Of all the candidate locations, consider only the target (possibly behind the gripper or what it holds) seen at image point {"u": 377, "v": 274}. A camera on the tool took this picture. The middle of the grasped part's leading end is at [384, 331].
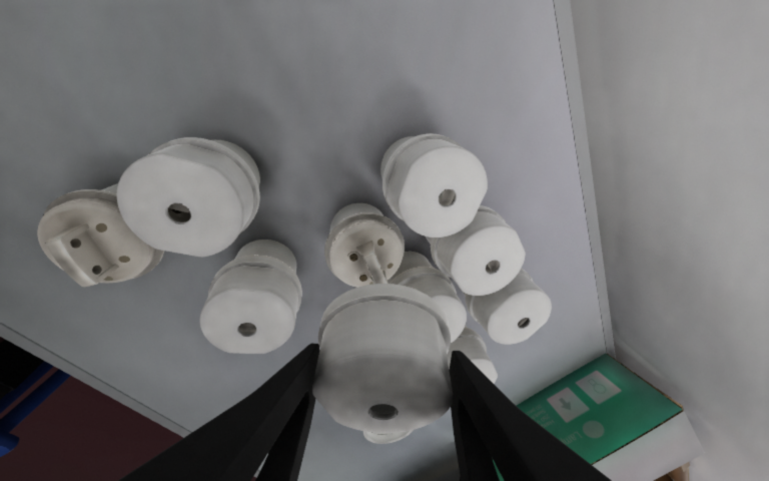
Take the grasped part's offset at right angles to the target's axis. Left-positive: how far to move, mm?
-4.3 mm

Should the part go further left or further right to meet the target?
right

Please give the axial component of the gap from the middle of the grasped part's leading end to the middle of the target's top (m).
0.0411

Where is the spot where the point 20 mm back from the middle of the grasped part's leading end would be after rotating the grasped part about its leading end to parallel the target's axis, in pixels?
[396, 373]

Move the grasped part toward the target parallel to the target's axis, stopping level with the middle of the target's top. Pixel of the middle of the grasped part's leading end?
[368, 275]

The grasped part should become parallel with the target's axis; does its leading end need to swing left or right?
Left

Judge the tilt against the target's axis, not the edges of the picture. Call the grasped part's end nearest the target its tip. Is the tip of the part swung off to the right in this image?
Yes.

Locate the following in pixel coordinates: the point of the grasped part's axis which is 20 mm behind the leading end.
[383, 378]

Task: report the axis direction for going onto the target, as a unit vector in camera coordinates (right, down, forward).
[-0.20, -0.44, 0.88]

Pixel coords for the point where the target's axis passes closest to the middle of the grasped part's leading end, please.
[395, 329]

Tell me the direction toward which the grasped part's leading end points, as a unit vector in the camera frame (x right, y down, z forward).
[0.01, -0.54, 0.84]

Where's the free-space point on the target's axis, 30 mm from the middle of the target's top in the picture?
[389, 311]

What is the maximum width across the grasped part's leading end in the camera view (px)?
127

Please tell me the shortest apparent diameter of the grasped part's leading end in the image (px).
86

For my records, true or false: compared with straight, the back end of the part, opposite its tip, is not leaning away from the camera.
False

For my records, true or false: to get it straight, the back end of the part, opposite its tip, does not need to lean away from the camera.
True
